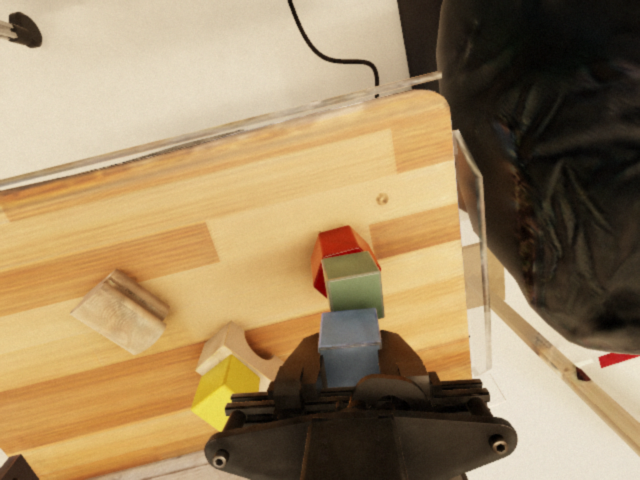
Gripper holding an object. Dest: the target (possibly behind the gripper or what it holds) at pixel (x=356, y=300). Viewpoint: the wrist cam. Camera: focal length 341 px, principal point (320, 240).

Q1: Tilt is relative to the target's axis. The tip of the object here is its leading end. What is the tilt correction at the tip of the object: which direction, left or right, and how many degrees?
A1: Left, 5°
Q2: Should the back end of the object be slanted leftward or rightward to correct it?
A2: It should be slanted rightward.
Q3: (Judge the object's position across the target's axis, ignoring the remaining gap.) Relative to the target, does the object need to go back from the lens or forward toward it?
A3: Forward toward the lens, 16.0 mm.
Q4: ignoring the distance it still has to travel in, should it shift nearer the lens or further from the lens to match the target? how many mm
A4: nearer the lens, 16.0 mm
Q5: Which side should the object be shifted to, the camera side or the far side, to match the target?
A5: The camera side, 16.0 mm.
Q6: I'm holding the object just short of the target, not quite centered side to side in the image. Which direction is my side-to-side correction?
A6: Rightward.
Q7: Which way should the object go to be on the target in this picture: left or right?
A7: right
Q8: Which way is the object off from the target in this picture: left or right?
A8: left
